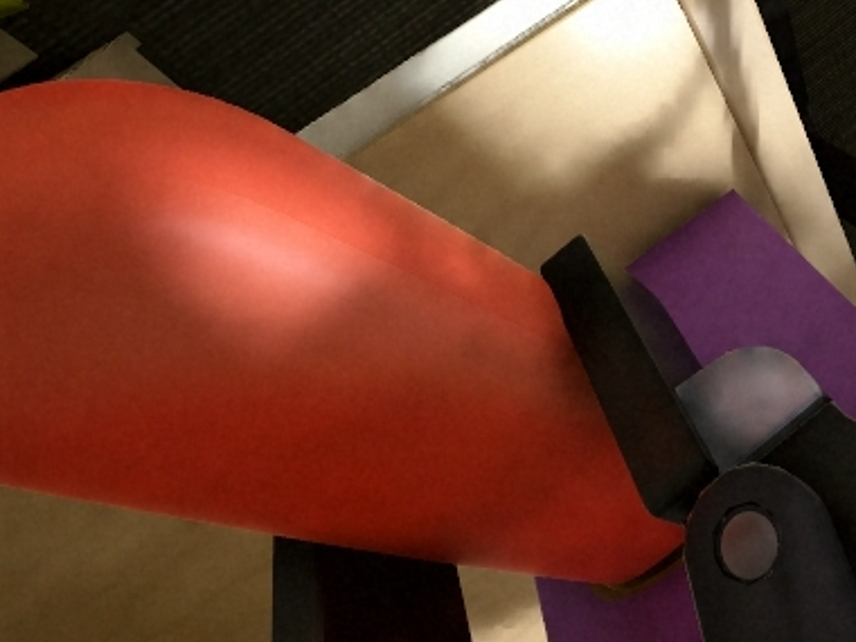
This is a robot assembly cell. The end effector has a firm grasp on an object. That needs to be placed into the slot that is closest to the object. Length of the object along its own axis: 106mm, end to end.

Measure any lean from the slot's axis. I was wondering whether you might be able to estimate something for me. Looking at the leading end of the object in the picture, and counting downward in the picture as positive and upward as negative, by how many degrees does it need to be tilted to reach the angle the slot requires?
+8°

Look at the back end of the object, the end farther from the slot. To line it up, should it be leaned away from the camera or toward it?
Away

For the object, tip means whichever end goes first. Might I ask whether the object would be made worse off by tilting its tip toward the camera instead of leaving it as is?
No

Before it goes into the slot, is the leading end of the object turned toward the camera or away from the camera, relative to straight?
away
